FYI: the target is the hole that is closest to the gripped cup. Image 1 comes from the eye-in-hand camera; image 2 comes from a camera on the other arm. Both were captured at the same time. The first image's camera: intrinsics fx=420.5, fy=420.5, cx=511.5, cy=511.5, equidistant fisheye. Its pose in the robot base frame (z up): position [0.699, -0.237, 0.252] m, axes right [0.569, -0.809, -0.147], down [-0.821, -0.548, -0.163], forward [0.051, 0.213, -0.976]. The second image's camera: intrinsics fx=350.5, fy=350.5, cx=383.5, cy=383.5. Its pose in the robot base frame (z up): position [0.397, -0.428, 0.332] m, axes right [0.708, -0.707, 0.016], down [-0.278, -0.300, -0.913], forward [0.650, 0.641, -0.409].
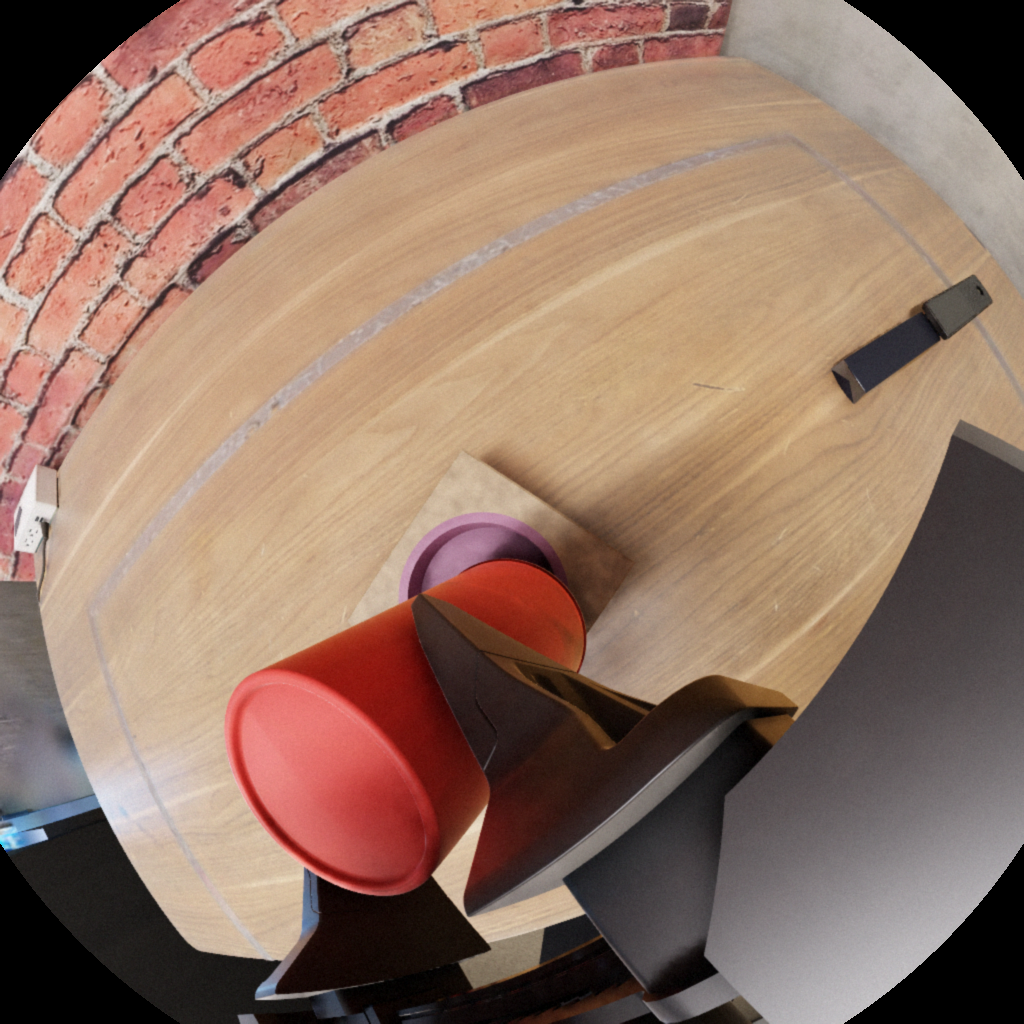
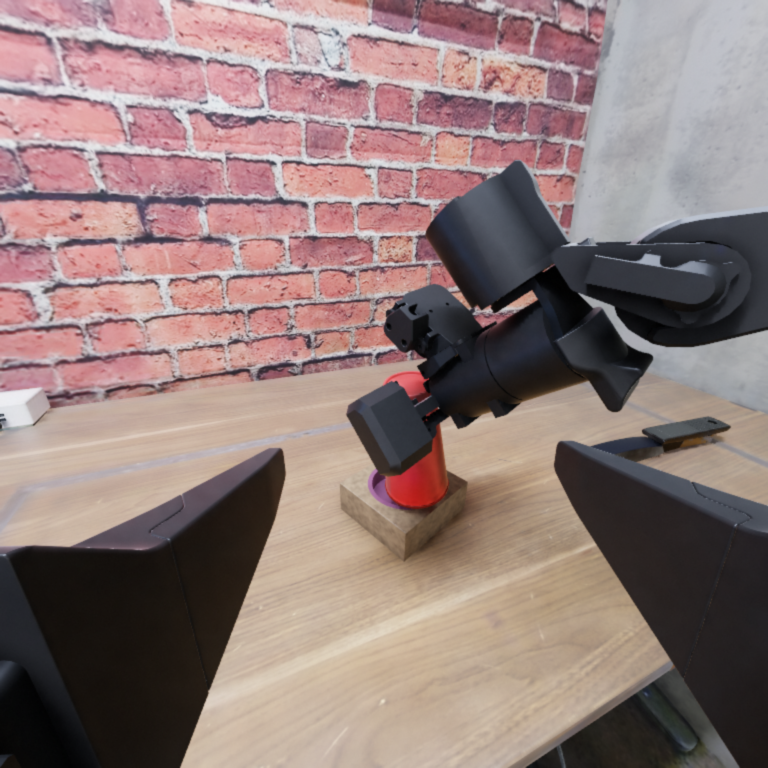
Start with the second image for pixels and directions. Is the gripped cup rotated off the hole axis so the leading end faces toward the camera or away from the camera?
away
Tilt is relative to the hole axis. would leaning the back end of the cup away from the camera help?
yes
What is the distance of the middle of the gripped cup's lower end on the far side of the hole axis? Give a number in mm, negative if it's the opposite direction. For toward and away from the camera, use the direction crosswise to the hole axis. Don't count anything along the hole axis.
-17.7
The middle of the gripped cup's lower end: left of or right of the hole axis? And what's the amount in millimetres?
right, 15.1 mm
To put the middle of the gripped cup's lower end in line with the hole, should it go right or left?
left
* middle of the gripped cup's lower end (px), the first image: (507, 636)
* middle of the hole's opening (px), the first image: (480, 599)
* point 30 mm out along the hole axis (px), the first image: (465, 602)
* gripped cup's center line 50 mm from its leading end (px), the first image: (470, 669)
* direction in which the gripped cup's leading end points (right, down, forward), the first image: [0.25, 0.05, 0.97]
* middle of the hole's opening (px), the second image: (404, 482)
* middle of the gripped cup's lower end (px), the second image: (416, 483)
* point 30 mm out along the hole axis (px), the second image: (405, 463)
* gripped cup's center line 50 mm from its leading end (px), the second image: (414, 450)
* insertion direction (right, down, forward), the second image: [-0.02, 0.91, 0.41]
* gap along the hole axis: 15.0 mm
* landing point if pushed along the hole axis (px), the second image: (416, 493)
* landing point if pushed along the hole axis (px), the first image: (511, 633)
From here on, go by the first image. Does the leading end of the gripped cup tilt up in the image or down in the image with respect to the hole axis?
up
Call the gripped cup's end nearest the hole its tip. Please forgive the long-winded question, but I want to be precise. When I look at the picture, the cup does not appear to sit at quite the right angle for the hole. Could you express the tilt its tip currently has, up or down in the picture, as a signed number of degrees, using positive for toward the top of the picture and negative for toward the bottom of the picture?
+6°
